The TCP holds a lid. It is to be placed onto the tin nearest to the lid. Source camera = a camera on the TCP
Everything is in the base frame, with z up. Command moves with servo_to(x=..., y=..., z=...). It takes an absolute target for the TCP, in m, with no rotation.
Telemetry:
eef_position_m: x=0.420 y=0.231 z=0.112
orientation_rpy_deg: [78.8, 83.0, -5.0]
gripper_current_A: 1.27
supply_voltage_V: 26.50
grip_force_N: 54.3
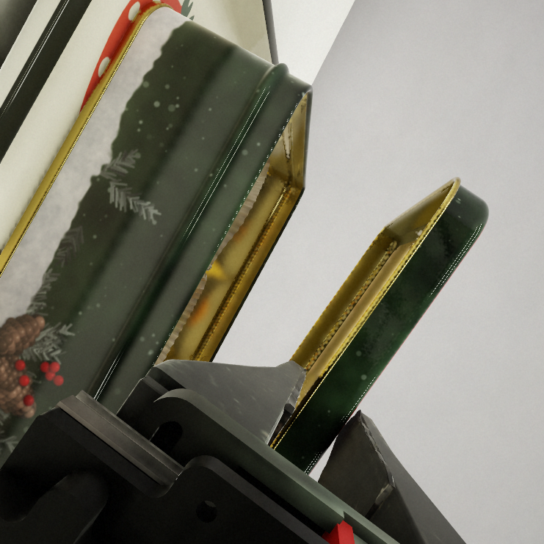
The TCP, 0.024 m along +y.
servo_to(x=0.420, y=0.255, z=0.112)
